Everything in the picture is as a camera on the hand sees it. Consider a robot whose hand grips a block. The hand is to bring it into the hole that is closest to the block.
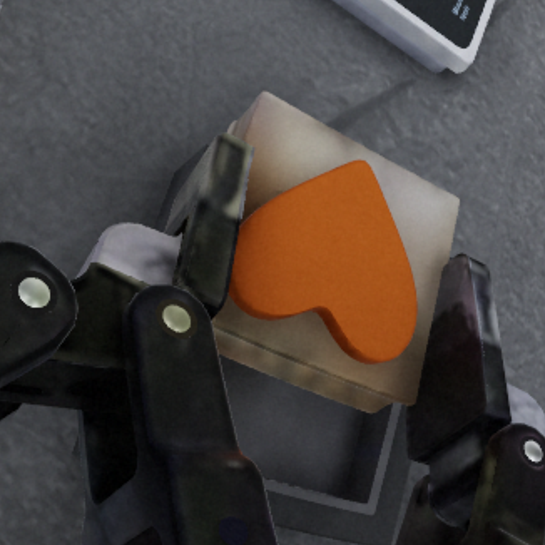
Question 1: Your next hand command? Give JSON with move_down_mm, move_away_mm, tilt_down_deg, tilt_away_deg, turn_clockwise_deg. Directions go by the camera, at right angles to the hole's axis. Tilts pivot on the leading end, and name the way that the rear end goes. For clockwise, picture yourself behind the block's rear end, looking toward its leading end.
{"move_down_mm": 26.2, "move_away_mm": 8.6, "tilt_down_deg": 6, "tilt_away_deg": -3, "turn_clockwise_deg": -3}
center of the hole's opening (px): (300, 384)
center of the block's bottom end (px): (296, 269)
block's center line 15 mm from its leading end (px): (331, 252)
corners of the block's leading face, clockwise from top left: (229, 123), (414, 222), (370, 414), (149, 323)
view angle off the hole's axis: 24°
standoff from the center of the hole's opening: 26.1 mm
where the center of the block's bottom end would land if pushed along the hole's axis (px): (252, 282)
